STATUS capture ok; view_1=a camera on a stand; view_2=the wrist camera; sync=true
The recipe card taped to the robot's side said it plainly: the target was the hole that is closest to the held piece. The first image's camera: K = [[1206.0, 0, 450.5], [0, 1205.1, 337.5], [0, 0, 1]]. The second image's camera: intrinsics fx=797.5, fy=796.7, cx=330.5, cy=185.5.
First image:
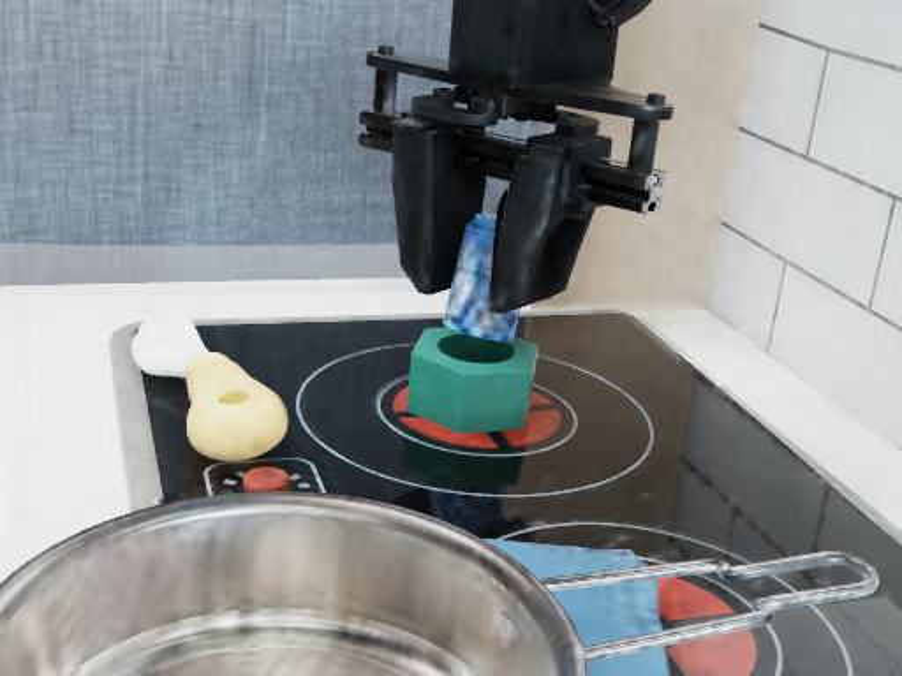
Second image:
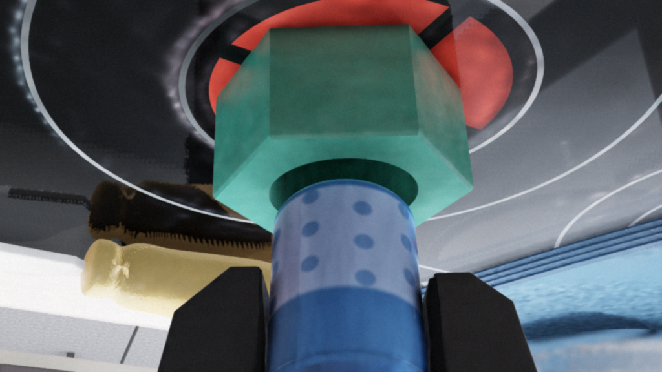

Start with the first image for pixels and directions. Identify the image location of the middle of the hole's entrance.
(476, 348)
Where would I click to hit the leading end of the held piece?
(477, 332)
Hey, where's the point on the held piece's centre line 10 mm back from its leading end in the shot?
(485, 300)
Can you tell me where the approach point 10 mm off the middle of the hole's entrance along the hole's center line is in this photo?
(479, 317)
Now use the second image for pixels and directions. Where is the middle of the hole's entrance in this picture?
(343, 194)
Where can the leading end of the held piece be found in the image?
(344, 224)
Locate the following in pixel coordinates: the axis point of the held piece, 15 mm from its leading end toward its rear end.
(345, 305)
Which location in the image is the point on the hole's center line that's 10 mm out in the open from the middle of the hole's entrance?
(346, 253)
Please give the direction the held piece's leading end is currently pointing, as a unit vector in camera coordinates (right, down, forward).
[0.00, -0.73, 0.68]
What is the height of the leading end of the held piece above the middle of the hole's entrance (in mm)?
5.0
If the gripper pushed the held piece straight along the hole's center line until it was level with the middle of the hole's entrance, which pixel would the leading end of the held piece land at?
(342, 195)
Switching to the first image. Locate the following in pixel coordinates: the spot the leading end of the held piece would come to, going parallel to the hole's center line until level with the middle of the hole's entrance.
(475, 348)
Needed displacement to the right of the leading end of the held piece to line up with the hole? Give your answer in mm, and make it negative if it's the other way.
0.2
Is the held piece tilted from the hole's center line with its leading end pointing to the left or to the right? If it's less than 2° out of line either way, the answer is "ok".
left
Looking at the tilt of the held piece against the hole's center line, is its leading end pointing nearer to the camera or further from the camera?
nearer
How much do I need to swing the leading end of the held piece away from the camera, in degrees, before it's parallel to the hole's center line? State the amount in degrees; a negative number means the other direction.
14
